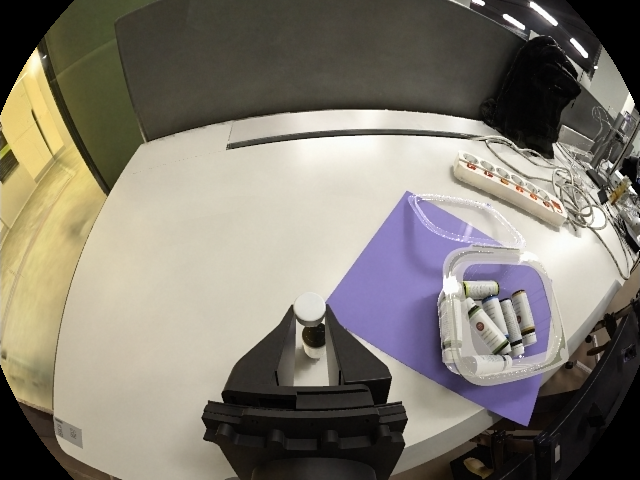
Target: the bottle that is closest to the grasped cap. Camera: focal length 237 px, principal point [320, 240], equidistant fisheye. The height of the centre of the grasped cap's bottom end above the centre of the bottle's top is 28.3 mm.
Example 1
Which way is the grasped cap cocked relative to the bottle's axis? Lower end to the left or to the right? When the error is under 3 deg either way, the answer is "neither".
neither
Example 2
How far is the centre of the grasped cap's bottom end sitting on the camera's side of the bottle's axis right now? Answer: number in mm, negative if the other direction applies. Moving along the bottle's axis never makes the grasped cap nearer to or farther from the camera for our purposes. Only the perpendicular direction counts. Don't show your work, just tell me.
-6
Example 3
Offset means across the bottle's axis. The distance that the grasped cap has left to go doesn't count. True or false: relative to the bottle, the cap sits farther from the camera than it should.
True
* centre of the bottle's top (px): [315, 331]
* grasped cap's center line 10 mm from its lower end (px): [309, 308]
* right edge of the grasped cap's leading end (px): [325, 312]
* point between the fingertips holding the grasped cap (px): [311, 311]
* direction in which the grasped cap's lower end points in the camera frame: [-0.01, 0.60, 0.80]
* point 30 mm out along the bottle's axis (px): [315, 320]
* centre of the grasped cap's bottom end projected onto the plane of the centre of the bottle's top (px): [310, 324]
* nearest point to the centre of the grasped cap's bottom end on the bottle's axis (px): [315, 320]
